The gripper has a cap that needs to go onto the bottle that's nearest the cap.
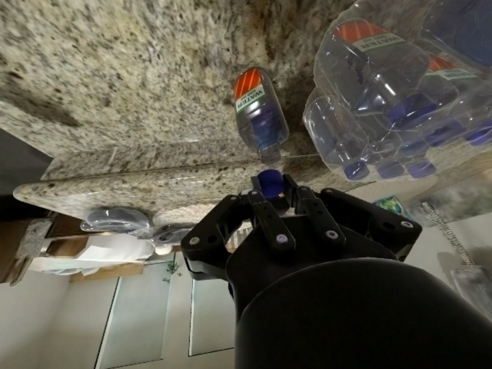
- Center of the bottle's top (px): (270, 158)
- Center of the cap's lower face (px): (268, 178)
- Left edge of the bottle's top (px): (260, 161)
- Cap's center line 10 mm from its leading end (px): (270, 185)
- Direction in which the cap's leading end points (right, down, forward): [-0.07, -0.77, 0.63]
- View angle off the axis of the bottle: 53°
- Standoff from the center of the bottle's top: 27 mm
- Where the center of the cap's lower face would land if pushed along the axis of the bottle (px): (264, 160)
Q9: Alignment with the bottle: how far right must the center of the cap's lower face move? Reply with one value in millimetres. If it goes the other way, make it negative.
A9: +8
